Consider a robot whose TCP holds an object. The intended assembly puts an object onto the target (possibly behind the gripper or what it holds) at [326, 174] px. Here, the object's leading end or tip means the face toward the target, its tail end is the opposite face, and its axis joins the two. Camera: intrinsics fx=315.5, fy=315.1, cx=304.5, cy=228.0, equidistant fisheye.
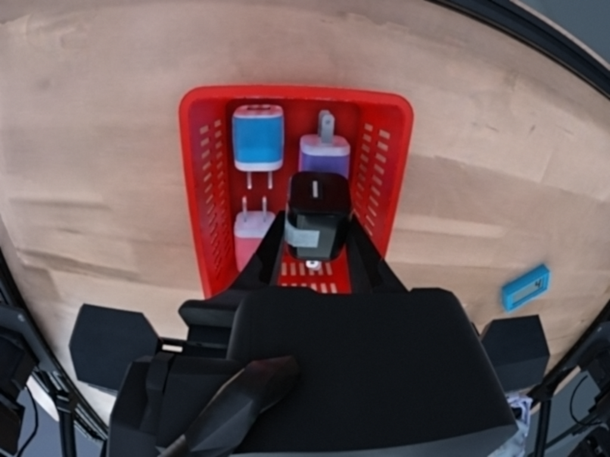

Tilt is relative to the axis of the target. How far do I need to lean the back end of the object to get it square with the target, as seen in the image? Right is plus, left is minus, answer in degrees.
8°

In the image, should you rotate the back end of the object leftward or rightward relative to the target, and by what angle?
Rightward, 8°

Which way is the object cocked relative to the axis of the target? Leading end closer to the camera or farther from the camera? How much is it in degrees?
14 deg closer

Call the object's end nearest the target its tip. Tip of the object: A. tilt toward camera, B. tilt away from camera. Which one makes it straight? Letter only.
B

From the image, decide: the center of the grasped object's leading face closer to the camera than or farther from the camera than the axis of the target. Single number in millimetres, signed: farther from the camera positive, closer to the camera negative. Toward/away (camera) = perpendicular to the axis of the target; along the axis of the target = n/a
7.9

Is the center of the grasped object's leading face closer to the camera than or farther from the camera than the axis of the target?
Farther

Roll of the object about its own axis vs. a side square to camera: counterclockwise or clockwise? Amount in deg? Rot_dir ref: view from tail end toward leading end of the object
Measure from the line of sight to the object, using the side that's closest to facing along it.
6 deg clockwise
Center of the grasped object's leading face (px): (316, 196)
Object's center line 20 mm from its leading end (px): (317, 222)
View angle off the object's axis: 42 deg
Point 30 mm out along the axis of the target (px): (334, 199)
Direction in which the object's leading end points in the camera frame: [0.00, -0.75, 0.66]
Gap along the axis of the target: 6.5 mm
